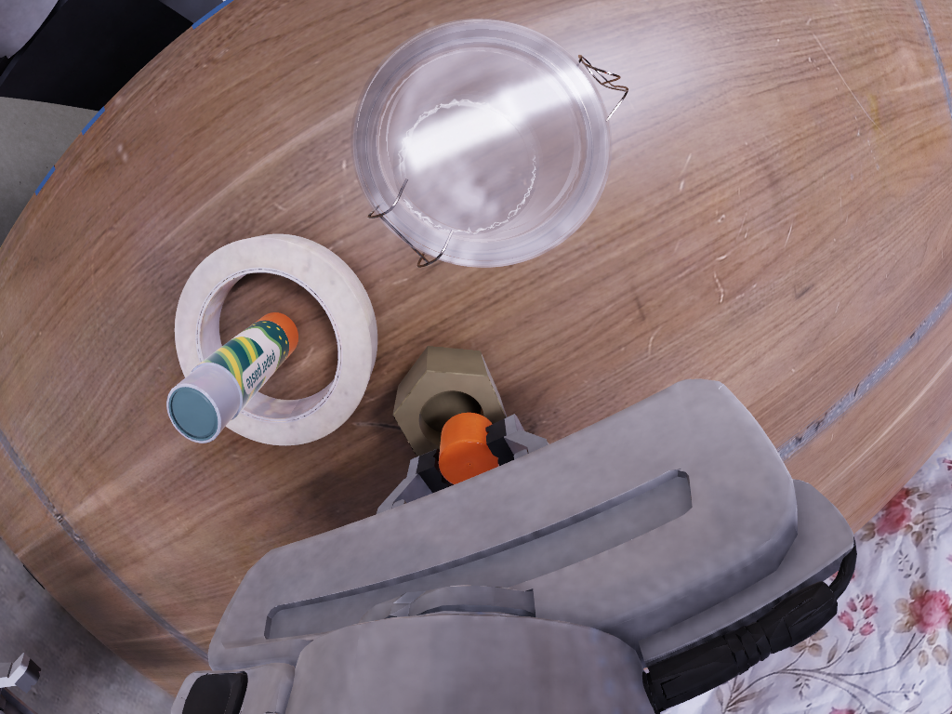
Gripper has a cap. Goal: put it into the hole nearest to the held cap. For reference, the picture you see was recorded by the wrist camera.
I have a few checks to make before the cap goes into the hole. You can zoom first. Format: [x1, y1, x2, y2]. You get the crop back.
[380, 350, 540, 510]
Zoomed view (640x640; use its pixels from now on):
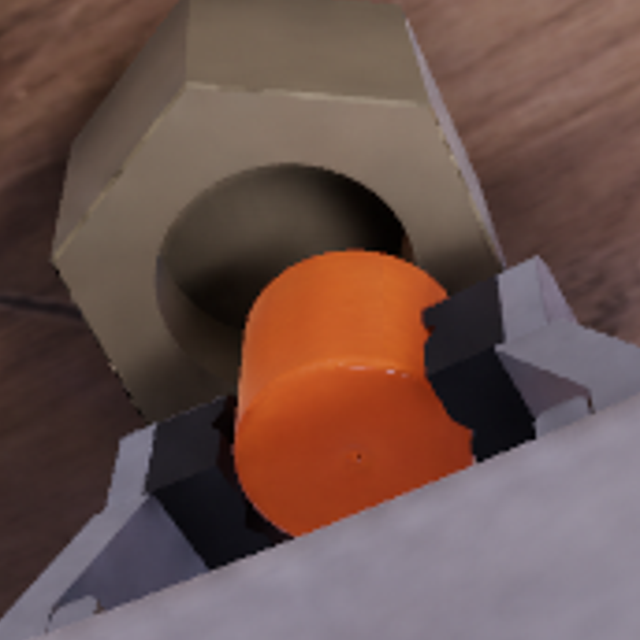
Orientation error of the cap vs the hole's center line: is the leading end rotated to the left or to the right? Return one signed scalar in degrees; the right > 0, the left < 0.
4
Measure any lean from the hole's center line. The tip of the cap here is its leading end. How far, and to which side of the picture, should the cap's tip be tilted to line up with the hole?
4° to the left
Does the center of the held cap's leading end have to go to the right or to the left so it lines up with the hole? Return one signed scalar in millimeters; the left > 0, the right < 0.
7.3
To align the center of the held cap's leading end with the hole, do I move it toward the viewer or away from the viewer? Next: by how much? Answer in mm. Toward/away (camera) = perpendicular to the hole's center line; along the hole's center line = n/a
6.0 mm toward
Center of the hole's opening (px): (286,282)
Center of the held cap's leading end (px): (353,344)
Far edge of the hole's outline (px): (300,391)
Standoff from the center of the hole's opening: 6.8 mm
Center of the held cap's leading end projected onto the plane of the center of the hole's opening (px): (349,317)
